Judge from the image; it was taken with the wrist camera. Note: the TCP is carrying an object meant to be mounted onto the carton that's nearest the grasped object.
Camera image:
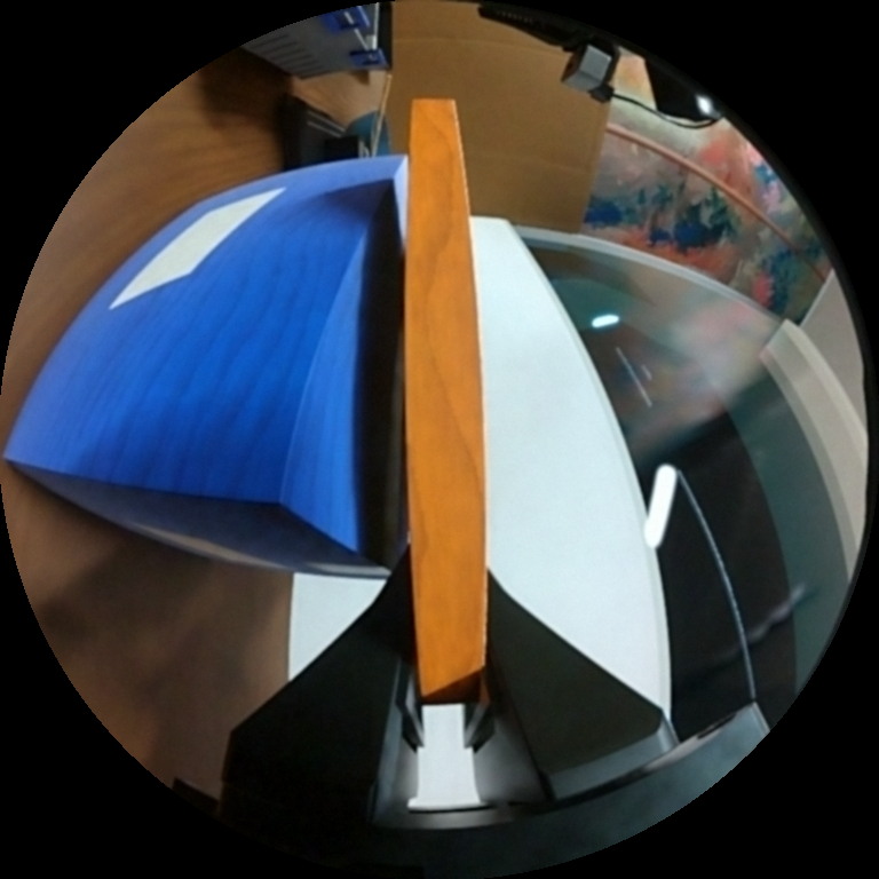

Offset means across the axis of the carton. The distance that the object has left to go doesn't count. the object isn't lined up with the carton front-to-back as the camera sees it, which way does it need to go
back, away from the camera

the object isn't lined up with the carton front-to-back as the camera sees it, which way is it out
forward, toward the camera

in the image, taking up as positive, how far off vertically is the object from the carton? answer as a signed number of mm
-6.8 mm

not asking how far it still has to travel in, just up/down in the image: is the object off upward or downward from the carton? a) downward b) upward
a
